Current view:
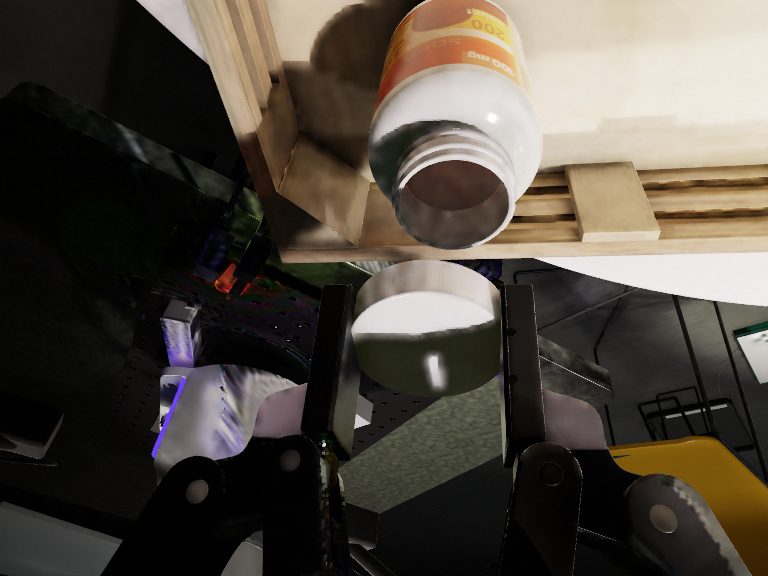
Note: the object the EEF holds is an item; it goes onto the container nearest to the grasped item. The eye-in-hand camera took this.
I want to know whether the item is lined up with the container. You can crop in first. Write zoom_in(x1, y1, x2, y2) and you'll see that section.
zoom_in(230, 80, 610, 460)
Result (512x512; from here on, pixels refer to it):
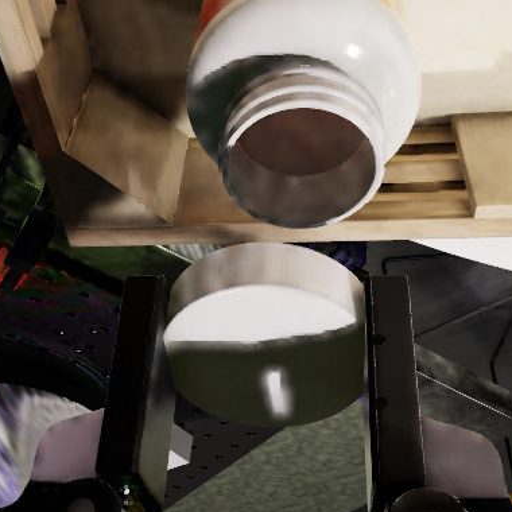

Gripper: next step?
Swing the item's back end 4.5 degrees further from the camera, pivoting on its leading end. Shift the item 6.1 mm to the right and 9.2 mm nearer to the camera. Then guide it straight on.
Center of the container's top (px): (301, 171)
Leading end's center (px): (268, 320)
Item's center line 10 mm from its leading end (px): (266, 359)
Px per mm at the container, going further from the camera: 3.7
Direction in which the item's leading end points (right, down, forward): [0.11, -0.68, 0.73]
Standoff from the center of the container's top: 34.3 mm
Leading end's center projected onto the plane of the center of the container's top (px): (273, 203)
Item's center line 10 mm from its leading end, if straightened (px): (267, 362)
